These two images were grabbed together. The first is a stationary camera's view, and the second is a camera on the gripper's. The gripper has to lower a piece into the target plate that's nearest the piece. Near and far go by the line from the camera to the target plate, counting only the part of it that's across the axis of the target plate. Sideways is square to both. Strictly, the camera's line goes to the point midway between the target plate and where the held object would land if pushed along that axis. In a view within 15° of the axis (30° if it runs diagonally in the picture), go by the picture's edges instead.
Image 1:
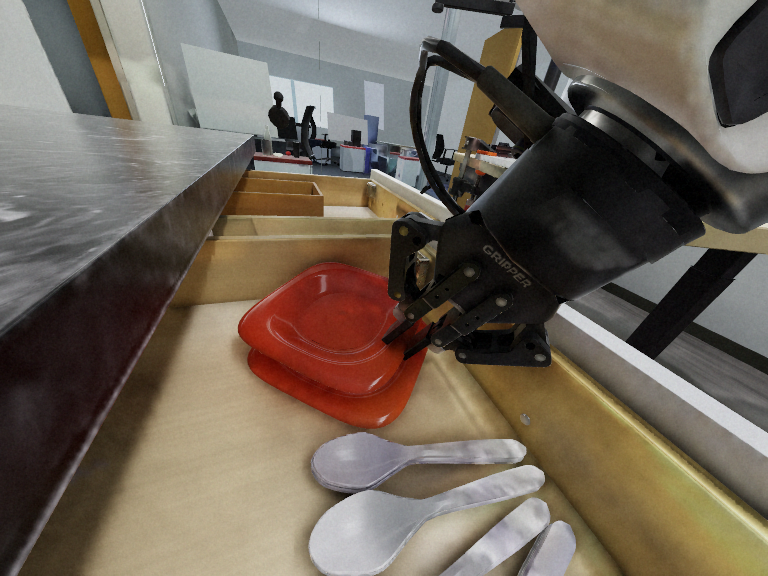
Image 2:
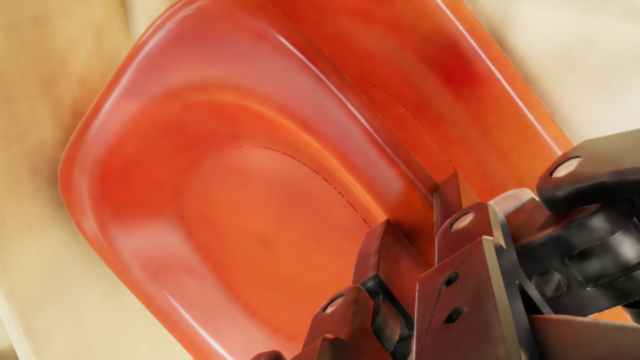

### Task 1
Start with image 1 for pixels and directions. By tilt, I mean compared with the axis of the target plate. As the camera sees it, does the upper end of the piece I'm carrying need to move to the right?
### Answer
Yes

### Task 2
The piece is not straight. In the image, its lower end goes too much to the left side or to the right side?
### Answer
right

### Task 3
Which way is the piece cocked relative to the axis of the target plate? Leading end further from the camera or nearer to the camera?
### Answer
Further

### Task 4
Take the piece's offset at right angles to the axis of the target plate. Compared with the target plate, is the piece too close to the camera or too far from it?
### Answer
Too far

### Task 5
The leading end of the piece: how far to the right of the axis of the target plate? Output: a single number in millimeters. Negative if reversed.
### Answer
-8.9
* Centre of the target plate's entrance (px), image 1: [349, 336]
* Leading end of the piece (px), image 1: [341, 318]
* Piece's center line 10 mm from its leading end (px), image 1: [341, 311]
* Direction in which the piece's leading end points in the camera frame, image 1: [-0.10, 0.80, 0.59]
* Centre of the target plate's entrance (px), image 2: [335, 209]
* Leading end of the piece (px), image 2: [284, 251]
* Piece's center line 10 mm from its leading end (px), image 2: [268, 270]
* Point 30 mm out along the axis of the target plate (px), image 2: [285, 259]
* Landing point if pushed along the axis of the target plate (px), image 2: [317, 219]
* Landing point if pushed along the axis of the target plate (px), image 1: [341, 333]
